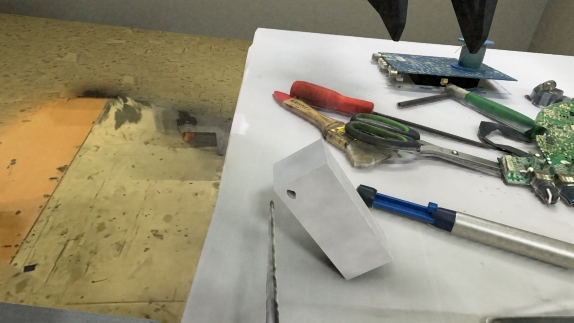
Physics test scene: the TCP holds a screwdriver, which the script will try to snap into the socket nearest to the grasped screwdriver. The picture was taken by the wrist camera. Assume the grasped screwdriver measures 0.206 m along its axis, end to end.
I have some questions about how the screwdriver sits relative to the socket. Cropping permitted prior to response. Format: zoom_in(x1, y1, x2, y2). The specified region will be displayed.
zoom_in(220, 150, 320, 250)
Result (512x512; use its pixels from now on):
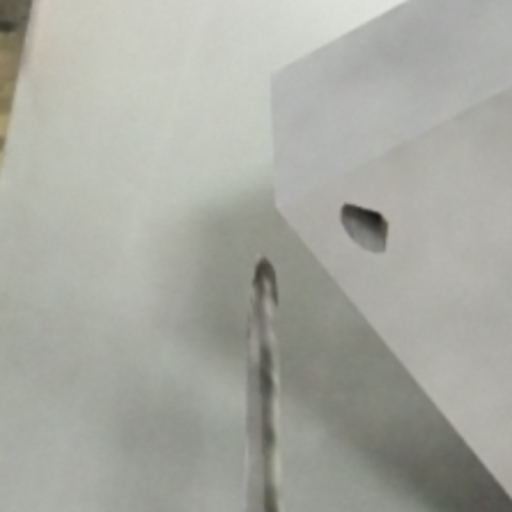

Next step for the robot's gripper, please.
Tilt the screwdriver's rear end 3 degrees to the far side, pivoting on its leading end. Move the screwdriver 10.9 mm right and 4.3 mm to the far side. Then slide it straight in.

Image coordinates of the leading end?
(265, 262)

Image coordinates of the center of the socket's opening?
(366, 227)

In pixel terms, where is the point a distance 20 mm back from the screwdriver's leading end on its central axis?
(265, 388)

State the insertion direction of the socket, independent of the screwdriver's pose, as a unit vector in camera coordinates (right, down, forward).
[-0.05, -0.55, 0.83]

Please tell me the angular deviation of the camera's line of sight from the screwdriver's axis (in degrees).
36

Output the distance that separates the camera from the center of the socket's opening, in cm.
22.8 cm

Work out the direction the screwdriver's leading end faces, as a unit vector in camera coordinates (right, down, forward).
[-0.03, -0.51, 0.86]

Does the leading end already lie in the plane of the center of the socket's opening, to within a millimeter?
No

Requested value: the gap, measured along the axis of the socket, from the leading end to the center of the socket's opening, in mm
10.2

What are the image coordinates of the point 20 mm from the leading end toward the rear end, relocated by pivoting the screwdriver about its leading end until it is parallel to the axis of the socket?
(269, 396)

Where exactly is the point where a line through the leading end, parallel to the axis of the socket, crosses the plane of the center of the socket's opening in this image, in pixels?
(263, 202)
